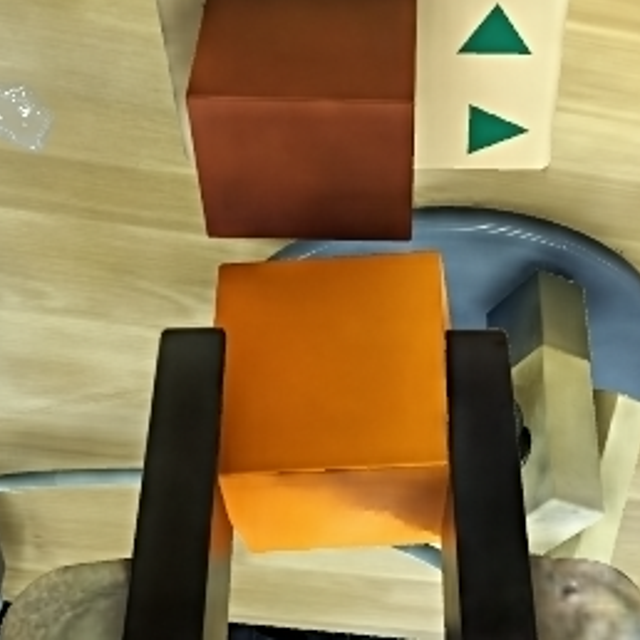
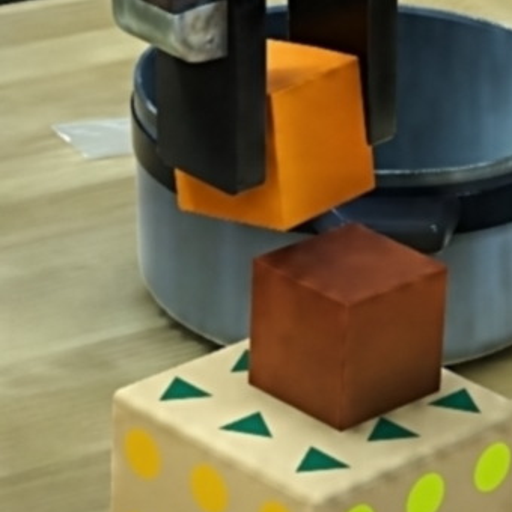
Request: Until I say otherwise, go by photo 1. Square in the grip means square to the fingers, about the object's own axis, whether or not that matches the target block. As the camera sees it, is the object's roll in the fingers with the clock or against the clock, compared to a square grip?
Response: against the clock
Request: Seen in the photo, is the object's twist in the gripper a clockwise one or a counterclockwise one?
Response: It's a counterclockwise twist.
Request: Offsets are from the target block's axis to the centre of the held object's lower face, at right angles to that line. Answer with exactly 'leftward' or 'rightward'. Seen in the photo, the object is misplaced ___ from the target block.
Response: rightward
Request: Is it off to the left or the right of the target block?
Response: right
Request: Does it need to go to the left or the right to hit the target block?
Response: left
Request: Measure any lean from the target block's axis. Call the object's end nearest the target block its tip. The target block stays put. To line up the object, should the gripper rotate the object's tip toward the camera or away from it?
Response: Rotate the tip 8° away from the camera.
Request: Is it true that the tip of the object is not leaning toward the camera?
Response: No
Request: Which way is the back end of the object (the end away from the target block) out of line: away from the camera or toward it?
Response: Away from the camera
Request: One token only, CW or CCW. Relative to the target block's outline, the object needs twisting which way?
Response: CW
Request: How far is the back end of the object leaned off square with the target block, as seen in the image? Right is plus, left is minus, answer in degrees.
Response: 3°
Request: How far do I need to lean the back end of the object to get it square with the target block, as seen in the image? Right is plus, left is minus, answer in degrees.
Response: -3°
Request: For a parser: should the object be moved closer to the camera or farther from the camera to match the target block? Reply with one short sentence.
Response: It should be moved closer to the camera.
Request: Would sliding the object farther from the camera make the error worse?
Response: Yes
